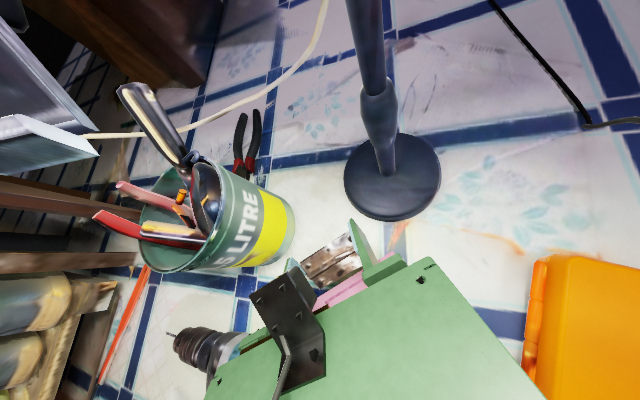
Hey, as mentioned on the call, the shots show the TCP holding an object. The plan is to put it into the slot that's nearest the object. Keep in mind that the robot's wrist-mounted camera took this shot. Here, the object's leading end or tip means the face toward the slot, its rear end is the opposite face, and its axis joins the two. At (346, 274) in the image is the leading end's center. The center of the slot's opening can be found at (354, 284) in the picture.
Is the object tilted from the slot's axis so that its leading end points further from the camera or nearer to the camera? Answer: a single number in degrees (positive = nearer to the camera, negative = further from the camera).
1
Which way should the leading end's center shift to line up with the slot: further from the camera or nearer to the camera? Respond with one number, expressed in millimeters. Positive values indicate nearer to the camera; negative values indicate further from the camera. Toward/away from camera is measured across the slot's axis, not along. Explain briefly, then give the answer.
Leading end at (346, 274), slot at (354, 284)
Gap along the axis ≈ 9.5 mm
Pushed straight in, it lands at (351, 281)
Its miss has a component of 4.1 px further from the camera
Scale that way ≈ 0.53 px/mm
Offset = 4.1 / 0.53 = 7.7 mm
=> 7.7
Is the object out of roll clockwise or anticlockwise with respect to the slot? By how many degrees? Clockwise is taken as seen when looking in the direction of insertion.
4° clockwise
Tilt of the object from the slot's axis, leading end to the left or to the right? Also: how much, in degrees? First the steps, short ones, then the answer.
Leading end at (346, 274)
30 mm back along its center line: (330, 252)
If it were straight, that would be at (330, 253)
The difference has a component of 0.7 px to the right
At about 0.96 px/mm, that's 0.7 / 0.96 = 0.7 mm
Its rear end leans asin(0.7 / 30) = 1° that way, so its leading end points to the left
=> 1° left
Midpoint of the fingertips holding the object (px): (324, 247)
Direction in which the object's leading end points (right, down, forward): [0.58, 0.81, 0.09]
